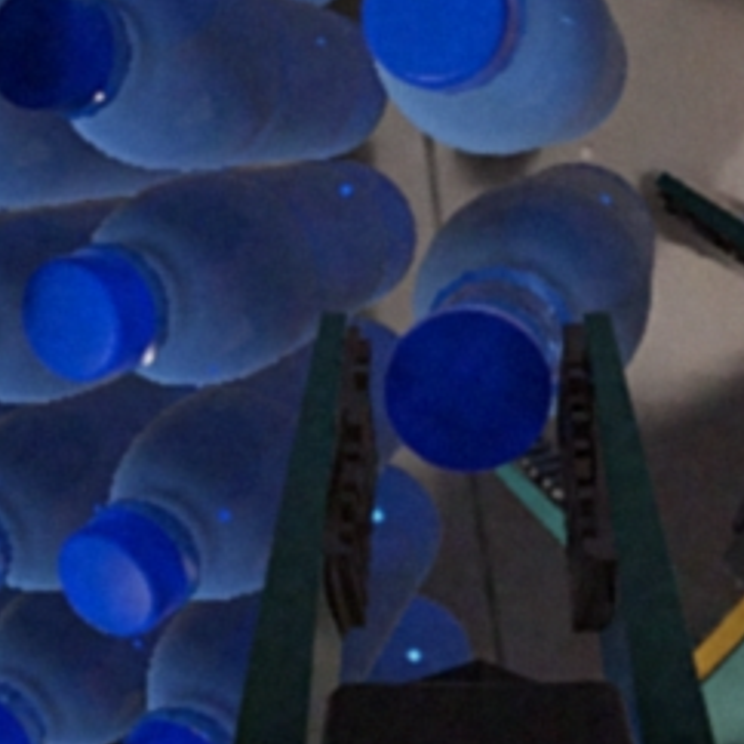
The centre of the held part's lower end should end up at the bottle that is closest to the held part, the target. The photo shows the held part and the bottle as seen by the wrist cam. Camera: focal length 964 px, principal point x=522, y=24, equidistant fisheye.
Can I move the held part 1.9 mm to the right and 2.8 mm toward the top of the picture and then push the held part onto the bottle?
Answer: Not yet. Tilt the held part's rear end 11° to the left and 9° toward the bottom of the picture, pivoting on its leading end. Then make that move, and guide it straight on.
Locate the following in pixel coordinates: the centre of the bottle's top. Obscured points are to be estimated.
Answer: x=485, y=360
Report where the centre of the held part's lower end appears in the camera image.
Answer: x=468, y=383
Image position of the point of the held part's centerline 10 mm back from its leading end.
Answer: x=468, y=390
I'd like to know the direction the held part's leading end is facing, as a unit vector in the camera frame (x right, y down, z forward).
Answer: [-0.06, 0.25, 0.97]
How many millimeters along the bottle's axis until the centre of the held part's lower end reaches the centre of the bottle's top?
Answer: 6.3 mm
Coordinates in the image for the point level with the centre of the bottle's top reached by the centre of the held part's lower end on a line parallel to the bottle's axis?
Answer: x=475, y=374
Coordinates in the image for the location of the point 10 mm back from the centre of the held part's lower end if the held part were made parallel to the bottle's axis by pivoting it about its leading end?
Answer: x=456, y=398
